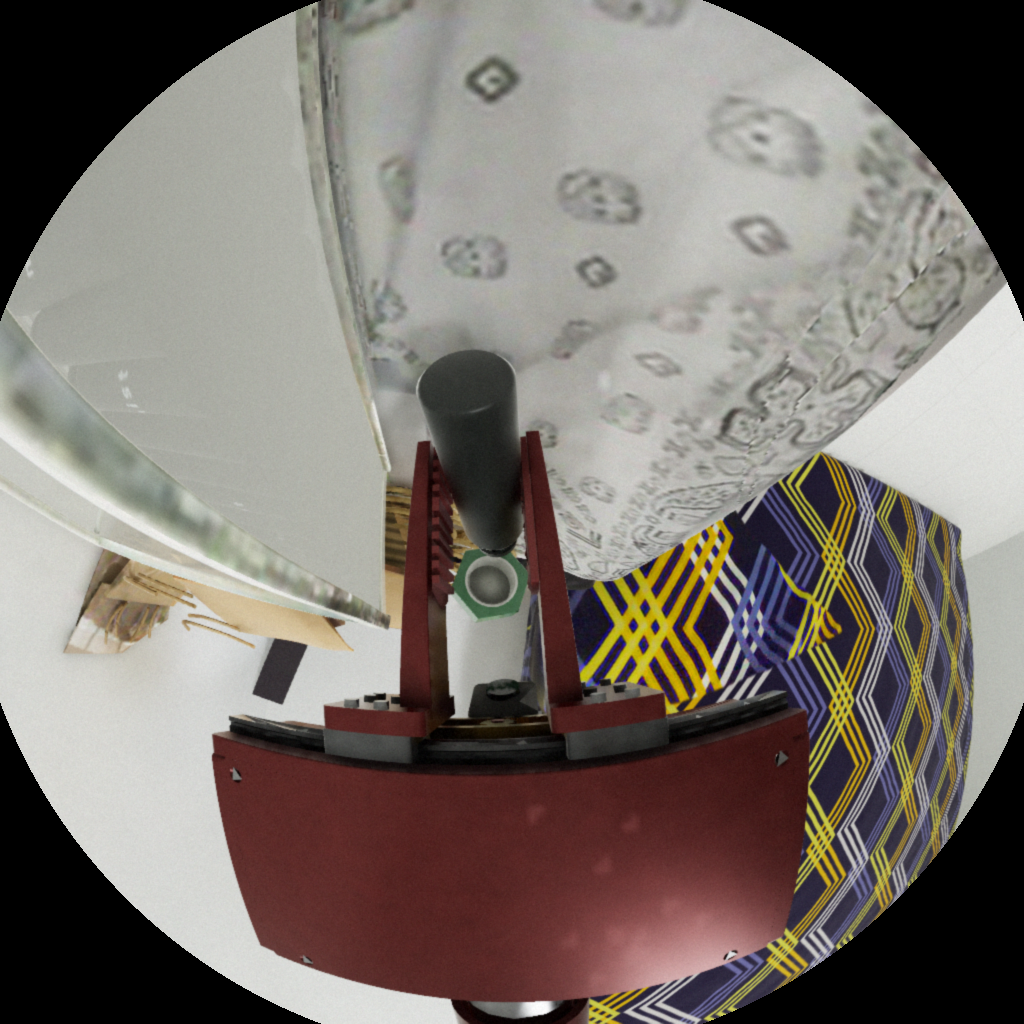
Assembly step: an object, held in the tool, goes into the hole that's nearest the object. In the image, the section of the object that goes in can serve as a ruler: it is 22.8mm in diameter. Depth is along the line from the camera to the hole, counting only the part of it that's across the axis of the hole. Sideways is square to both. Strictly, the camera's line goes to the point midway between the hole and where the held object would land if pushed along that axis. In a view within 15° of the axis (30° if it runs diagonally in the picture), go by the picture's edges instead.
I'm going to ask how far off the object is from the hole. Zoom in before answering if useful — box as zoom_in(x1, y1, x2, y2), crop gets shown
zoom_in(410, 430, 690, 710)
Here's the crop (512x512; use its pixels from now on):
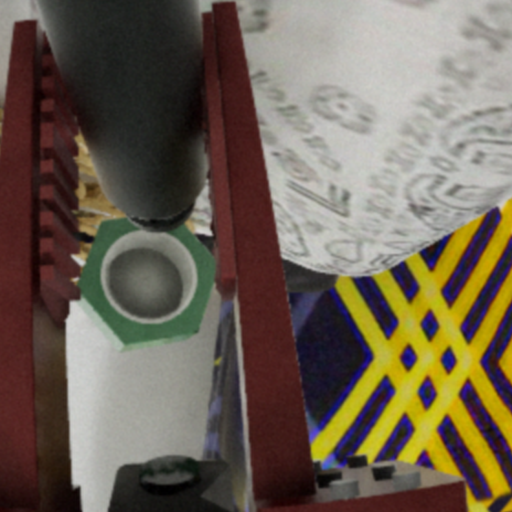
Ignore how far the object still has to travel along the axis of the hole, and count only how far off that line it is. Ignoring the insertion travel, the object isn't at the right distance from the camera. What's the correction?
Bring it closer to the camera.
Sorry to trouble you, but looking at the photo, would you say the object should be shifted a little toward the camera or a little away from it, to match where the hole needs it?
toward
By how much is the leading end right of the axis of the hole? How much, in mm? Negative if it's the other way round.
-6.2
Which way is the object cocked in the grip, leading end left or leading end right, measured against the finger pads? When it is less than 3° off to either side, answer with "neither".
neither
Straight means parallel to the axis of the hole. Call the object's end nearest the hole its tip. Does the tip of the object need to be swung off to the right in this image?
No.
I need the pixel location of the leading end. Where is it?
(159, 200)
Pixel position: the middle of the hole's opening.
(149, 275)
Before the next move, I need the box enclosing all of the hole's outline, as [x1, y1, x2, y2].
[105, 233, 192, 319]
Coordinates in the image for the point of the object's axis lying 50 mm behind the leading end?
(131, 72)
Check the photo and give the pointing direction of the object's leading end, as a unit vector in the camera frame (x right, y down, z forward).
[0.06, 0.49, 0.87]
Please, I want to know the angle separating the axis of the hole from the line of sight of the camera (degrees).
14°
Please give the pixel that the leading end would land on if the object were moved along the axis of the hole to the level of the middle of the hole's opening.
(141, 240)
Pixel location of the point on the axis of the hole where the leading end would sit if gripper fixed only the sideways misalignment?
(168, 243)
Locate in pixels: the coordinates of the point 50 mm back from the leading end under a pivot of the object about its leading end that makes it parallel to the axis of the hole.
(202, 103)
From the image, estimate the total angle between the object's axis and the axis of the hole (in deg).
15°
